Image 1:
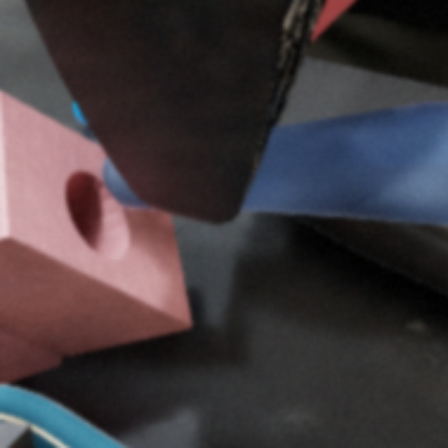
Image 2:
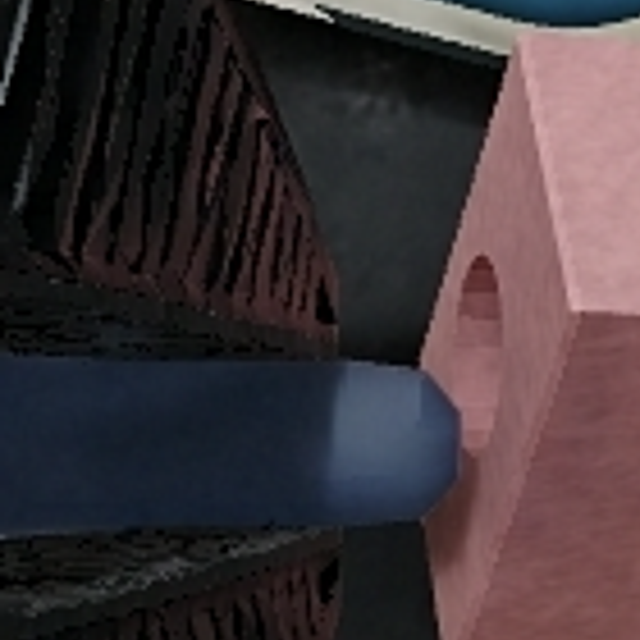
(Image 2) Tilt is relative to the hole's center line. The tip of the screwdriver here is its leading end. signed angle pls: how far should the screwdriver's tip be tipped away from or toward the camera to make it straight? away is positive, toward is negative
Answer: +19°

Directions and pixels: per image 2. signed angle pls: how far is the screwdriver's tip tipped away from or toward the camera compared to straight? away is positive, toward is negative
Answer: -19°

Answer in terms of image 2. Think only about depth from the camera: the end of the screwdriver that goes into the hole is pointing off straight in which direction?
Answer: Toward the camera

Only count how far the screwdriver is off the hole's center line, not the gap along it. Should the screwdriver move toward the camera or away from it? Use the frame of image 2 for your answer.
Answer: away

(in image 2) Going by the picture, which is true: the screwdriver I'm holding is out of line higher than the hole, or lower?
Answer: lower

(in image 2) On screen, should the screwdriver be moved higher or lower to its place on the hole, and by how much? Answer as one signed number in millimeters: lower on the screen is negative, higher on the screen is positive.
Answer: +5.8 mm

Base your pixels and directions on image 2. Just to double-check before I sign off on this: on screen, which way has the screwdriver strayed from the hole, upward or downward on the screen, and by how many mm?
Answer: Downward, 5.8 mm
